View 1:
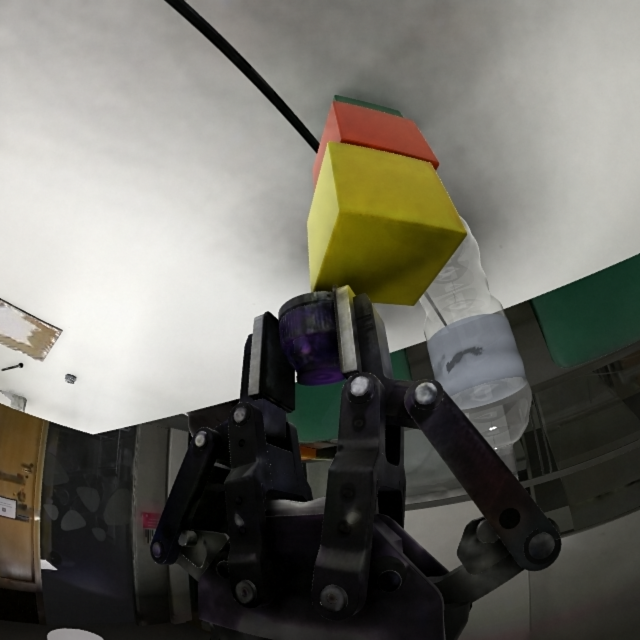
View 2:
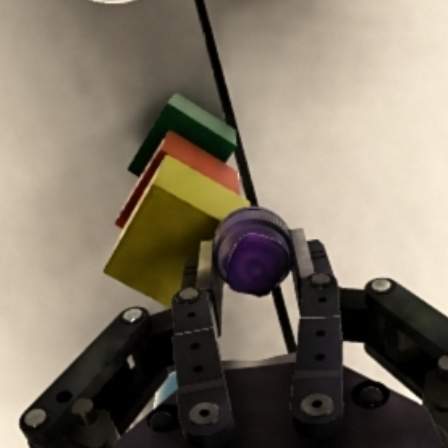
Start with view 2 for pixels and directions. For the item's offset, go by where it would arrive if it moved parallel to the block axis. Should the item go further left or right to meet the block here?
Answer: left

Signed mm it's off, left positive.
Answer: -31.9 mm

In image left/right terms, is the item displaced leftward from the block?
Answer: No

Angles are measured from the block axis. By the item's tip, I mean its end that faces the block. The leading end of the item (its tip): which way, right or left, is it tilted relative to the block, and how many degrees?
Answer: Right, 2°

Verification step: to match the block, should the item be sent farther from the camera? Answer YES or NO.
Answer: YES

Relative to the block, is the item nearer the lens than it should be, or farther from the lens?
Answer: Nearer

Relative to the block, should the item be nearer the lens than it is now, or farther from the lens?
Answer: Farther

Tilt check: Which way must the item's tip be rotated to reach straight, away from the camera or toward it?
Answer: The tip must be rotated 4° toward the camera.

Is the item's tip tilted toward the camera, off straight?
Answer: No.

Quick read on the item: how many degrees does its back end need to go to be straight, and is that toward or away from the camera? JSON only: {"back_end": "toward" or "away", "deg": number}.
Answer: {"back_end": "away", "deg": 4}
